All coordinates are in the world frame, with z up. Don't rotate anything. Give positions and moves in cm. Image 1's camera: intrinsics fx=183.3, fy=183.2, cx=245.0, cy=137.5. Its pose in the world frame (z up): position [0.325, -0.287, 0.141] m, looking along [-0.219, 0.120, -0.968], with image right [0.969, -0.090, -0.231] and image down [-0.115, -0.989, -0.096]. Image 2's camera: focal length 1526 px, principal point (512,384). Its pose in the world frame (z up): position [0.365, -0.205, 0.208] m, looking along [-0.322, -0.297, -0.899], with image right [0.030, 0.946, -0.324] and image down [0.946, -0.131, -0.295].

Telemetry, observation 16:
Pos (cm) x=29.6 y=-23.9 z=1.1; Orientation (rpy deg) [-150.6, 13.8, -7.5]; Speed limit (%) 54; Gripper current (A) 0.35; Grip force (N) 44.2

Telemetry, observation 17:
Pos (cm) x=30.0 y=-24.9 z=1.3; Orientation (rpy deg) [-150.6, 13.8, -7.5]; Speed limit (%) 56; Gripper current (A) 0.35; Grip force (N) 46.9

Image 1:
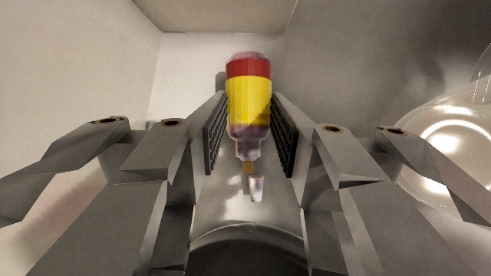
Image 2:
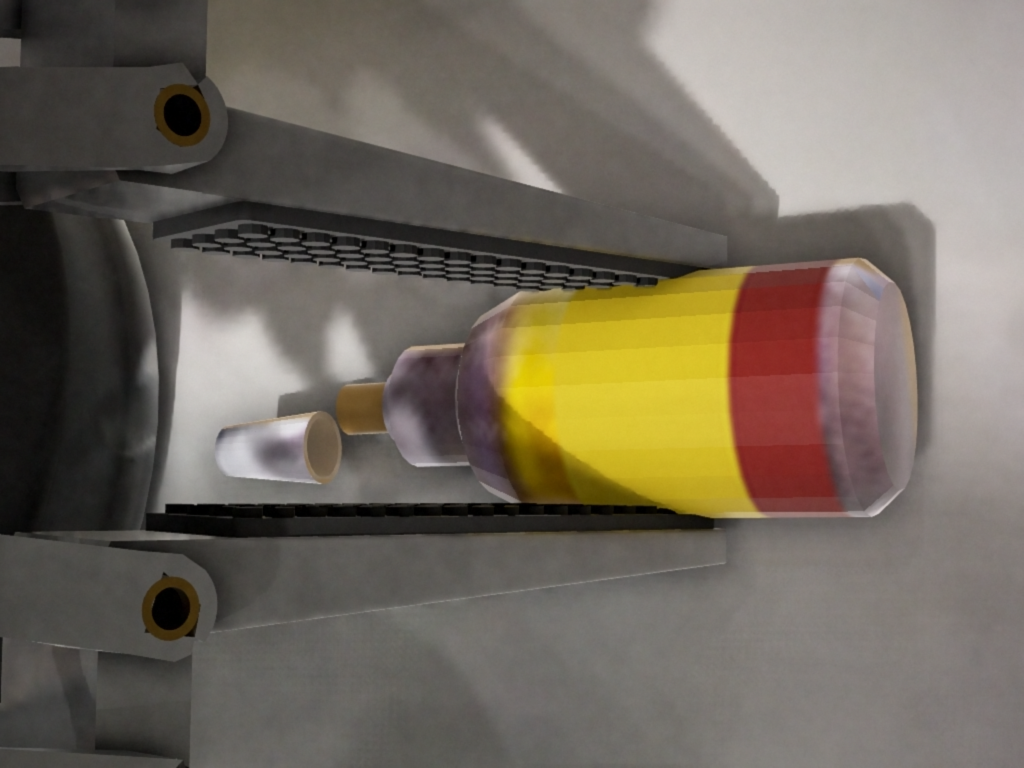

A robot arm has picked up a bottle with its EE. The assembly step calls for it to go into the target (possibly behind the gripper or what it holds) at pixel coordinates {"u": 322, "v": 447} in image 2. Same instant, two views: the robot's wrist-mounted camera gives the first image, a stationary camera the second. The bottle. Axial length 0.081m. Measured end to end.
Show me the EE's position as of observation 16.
x=29.6 y=-23.9 z=1.1
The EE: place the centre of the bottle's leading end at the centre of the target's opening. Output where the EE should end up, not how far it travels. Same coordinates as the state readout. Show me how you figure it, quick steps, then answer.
Now at x=30.0 y=-24.9 z=1.3
Move by x=0.6 y=-0.4 z=0.2
x: 30.0 + 0.6 = 30.6
y: -24.9 - 0.4 = -25.3
z: 1.3 + 0.2 = 1.5
Answer: x=30.6 y=-25.3 z=1.5
